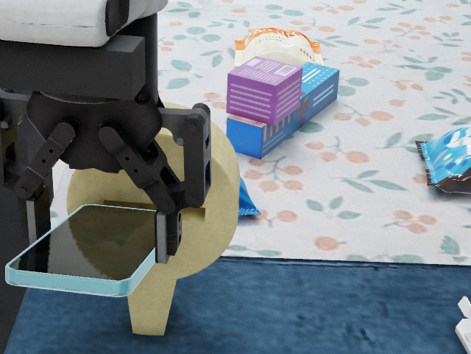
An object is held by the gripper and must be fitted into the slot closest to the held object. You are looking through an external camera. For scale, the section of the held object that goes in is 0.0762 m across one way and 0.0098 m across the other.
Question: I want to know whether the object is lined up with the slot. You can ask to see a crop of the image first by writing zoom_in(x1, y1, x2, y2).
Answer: zoom_in(0, 124, 230, 354)
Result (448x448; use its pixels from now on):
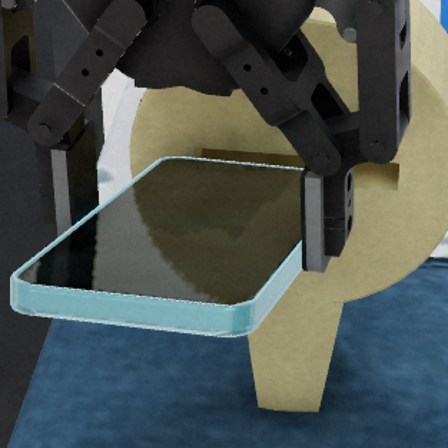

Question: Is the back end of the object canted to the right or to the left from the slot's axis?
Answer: left

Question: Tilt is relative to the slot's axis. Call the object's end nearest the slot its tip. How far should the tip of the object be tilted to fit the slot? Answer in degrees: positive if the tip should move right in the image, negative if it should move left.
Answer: -11°

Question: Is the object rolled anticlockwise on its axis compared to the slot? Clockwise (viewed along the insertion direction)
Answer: yes

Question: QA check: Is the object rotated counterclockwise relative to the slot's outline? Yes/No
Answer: Yes

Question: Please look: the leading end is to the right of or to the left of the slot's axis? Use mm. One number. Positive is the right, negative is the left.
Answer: -13.1

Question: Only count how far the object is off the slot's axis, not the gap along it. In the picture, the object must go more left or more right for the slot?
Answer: More right

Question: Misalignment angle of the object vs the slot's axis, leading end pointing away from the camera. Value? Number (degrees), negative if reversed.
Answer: +14

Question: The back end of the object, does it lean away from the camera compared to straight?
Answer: No

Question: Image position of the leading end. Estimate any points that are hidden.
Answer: x=259, y=176

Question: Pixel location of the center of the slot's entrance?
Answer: x=296, y=169

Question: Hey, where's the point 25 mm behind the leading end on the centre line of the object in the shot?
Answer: x=241, y=193

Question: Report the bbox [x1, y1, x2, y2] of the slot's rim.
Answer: [193, 147, 399, 190]

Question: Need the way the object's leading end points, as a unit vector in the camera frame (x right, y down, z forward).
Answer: [0.15, -0.22, 0.96]

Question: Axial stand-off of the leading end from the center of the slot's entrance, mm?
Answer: 6.1 mm

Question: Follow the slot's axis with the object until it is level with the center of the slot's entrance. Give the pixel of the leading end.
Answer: x=261, y=167

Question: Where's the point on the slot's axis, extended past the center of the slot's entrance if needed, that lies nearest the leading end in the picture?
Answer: x=294, y=177

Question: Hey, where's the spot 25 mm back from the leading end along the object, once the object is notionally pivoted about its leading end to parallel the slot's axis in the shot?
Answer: x=251, y=211
